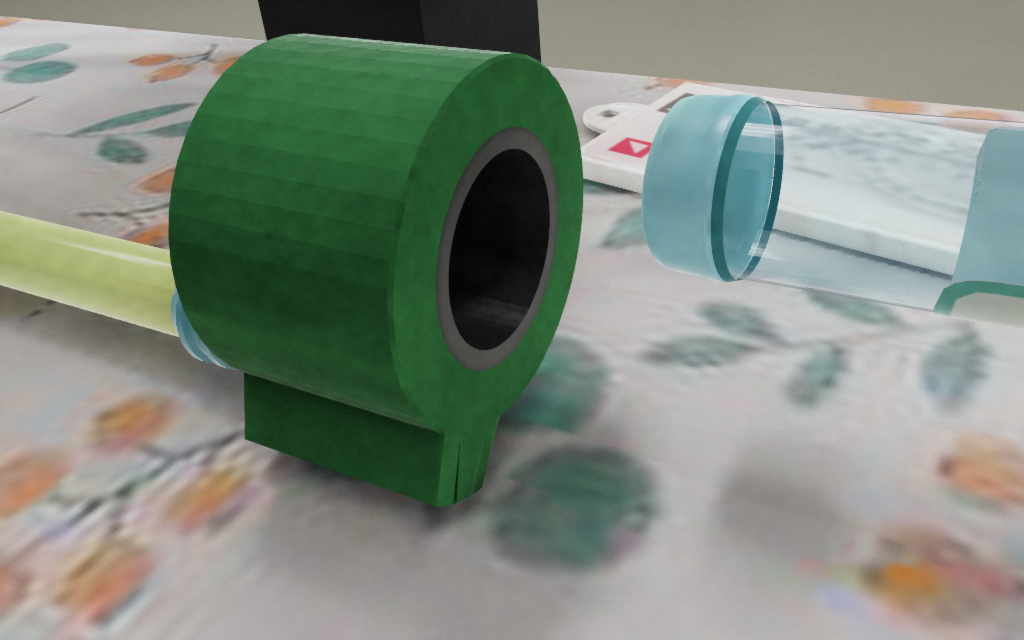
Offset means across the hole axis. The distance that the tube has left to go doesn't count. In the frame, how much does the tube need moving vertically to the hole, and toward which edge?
17 mm, toward the bottom edge
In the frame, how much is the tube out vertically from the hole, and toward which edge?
17 mm, toward the top edge
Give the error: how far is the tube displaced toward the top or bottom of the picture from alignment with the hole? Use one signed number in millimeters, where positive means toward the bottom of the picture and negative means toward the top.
-17 mm
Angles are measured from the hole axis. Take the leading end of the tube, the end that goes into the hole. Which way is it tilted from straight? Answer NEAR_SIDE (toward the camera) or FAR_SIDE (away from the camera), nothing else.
FAR_SIDE
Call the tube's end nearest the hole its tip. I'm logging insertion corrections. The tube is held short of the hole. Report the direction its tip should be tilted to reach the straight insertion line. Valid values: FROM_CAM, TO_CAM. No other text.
TO_CAM
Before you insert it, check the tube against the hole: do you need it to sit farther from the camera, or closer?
Closer
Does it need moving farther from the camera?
No.
